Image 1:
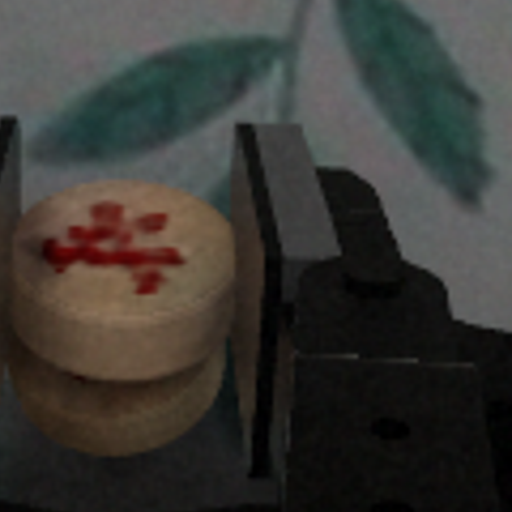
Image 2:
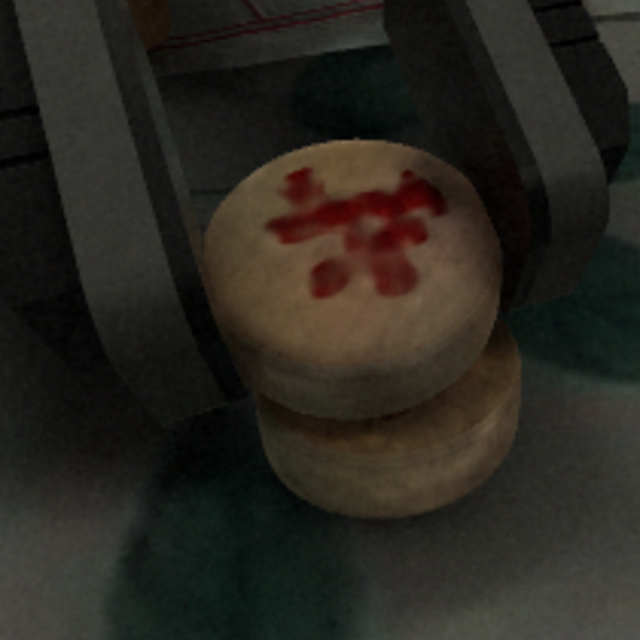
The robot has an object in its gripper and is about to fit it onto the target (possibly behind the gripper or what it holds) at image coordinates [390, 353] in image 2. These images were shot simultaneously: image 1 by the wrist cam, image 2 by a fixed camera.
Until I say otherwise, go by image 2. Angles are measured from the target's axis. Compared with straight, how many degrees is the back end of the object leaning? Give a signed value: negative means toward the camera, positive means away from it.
-17°

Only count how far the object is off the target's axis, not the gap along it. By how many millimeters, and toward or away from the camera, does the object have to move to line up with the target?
1.6 mm toward the camera.

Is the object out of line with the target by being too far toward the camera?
No

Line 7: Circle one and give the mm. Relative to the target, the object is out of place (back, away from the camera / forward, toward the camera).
Back, away from the camera, 1.6 mm

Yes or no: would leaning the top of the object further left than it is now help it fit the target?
no

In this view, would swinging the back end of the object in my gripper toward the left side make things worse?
Yes

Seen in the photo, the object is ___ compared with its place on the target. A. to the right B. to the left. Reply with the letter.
B
